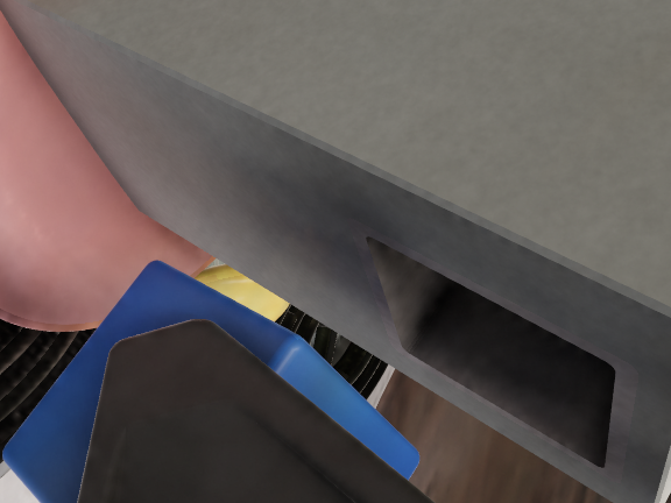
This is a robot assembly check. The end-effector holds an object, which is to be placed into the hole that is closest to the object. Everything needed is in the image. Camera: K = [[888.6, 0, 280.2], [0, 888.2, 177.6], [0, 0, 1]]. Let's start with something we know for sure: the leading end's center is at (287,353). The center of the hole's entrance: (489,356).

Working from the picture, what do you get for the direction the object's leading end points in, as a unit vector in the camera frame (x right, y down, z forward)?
[0.58, -0.77, 0.27]
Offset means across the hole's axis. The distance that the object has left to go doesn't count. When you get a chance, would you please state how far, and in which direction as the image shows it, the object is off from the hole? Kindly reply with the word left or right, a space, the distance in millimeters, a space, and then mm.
left 20.0 mm
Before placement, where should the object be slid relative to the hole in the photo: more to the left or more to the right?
It should be slid more to the right.
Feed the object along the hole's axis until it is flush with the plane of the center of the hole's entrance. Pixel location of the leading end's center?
(362,256)
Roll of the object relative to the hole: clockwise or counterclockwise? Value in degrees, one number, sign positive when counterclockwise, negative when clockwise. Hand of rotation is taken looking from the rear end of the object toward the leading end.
18.0
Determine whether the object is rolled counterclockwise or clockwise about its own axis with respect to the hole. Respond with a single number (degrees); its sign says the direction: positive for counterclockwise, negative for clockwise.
18.0
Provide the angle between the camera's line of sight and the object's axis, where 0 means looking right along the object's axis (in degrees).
83.3°
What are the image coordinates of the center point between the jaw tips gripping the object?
(230,387)
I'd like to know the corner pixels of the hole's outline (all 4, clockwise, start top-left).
(364,233), (616,367), (604,470), (402,349)
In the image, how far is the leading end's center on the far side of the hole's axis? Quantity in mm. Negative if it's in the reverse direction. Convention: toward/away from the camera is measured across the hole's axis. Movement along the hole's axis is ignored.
-2.3
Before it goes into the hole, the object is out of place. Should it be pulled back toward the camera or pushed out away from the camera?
Pushed out
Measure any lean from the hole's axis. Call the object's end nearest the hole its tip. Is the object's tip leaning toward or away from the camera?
It's leaning toward the camera.
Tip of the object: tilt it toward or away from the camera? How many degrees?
Away, 4.7°
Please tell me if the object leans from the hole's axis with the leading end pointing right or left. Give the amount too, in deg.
left, 2.1°
